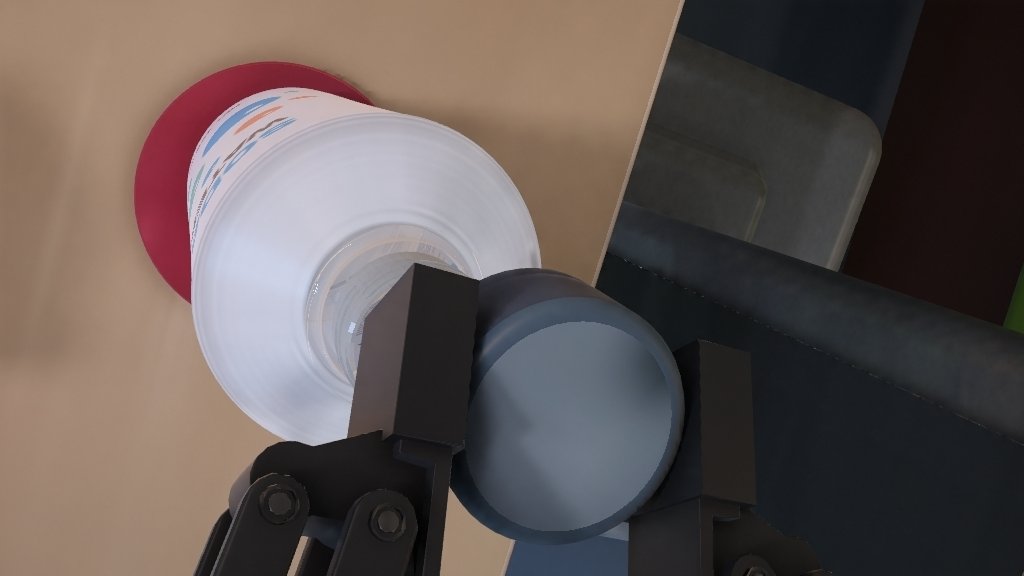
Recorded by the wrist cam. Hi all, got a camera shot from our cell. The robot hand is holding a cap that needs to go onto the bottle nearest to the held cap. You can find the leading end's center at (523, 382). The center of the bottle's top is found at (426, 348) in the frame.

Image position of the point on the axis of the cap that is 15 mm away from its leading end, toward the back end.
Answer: (563, 420)

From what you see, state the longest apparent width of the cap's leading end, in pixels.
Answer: 235 px

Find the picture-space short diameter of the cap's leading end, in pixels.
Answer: 211 px

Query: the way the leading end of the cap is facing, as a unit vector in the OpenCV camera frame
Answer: [-0.30, -0.21, 0.93]

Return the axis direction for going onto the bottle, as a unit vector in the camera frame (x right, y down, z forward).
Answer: [-0.32, -0.22, 0.92]

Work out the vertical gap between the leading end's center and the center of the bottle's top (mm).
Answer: 24.9 mm

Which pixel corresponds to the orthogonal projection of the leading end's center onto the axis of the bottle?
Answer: (471, 402)

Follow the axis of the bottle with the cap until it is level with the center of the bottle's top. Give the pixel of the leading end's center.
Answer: (470, 331)

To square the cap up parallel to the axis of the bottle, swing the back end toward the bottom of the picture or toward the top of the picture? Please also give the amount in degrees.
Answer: down, 0.8 degrees

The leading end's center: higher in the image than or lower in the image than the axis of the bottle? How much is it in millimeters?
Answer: higher, 2.0 mm

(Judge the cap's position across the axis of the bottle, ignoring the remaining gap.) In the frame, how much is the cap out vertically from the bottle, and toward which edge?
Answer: 2.0 mm, toward the top edge
